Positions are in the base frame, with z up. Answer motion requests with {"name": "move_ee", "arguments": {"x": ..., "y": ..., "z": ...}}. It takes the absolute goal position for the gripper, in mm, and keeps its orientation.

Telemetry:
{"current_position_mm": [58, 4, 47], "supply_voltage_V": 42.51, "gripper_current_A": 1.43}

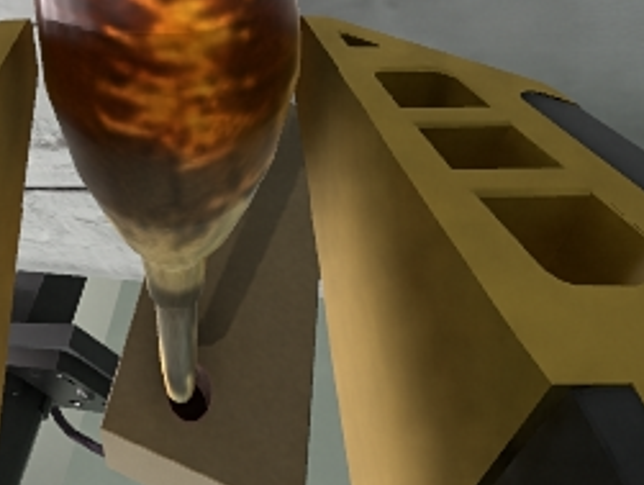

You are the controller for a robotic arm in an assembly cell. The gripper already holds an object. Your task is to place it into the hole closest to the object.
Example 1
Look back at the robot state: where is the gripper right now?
[58, 4, 47]

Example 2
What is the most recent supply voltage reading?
42.51 V
